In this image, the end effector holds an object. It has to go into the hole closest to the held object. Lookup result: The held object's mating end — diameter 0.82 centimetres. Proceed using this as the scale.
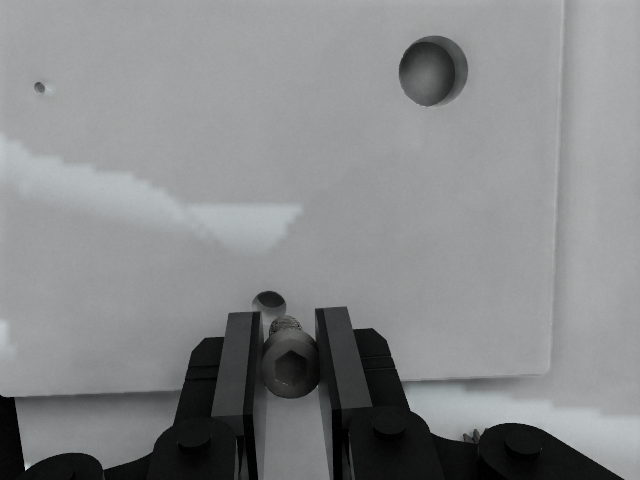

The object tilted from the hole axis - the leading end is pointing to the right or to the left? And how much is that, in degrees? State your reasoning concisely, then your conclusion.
Leading end at (285, 331)
20 mm back along its center line: (289, 356)
If it were straight, that would be at (281, 364)
The difference has a component of 6.8 px to the right
At about 4.66 px/mm, that's 6.8 / 4.66 = 1.5 mm
Its back end leans asin(1.5 / 20) = 4° that way, so its leading end points to the left
So: 4° left
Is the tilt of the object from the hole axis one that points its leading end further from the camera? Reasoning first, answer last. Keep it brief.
Leading end at (285, 331)
20 mm back along its center line: (289, 356)
If it were straight, that would be at (281, 364)
The difference has a component of 8.5 px nearer to the camera
At about 4.37 px/mm, that's 8.5 / 4.37 = 1.9 mm
Its back end leans asin(1.9 / 20) = 5° that way, so its leading end points further from the camera
So: Yes
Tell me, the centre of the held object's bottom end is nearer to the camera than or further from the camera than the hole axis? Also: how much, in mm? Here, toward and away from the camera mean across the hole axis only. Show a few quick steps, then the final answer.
Leading end at (285, 331), hole at (268, 307)
Gap along the axis ≈ 11.8 mm
Pushed straight in, it lands at (287, 315)
Its miss has a component of 4.7 px further from the camera
Scale that way ≈ 3.61 px/mm
Offset = 4.7 / 3.61 = 1.3 mm
So: 1.3 mm further
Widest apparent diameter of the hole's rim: 34 px
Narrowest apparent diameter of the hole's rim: 32 px
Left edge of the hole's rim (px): (251, 305)
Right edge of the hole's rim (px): (285, 310)
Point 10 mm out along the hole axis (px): (265, 320)
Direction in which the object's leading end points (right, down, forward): [-0.10, -0.13, 0.99]
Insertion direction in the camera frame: [-0.01, -0.21, 0.98]
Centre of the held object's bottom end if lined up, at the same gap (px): (265, 323)
